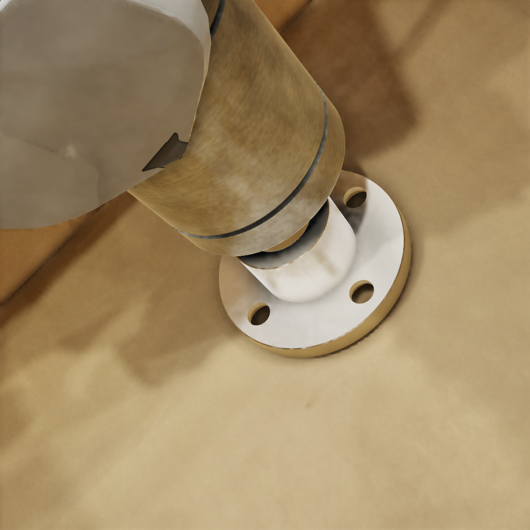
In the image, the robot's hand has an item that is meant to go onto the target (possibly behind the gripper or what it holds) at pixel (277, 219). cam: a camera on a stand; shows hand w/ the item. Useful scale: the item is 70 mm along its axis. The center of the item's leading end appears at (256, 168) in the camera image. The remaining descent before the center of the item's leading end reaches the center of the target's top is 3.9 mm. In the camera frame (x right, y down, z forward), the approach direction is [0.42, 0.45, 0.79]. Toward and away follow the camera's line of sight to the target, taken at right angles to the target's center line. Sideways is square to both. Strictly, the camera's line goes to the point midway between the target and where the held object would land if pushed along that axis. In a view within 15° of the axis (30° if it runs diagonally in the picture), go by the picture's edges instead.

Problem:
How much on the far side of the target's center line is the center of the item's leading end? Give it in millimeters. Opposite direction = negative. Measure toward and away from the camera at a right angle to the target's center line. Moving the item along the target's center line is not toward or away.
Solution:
14
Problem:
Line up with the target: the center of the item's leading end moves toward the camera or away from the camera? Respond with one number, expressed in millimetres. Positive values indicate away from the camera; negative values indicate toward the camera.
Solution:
-14
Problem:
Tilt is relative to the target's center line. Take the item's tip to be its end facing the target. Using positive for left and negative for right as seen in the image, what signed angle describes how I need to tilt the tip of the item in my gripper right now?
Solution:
4°
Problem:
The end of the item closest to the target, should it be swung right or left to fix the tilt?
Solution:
It should be swung left.
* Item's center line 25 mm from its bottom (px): (205, 116)
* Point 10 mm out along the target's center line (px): (260, 199)
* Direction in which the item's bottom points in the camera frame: [0.48, 0.41, 0.77]
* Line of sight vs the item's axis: 44°
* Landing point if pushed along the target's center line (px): (262, 176)
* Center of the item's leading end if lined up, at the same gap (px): (270, 211)
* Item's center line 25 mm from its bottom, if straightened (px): (211, 112)
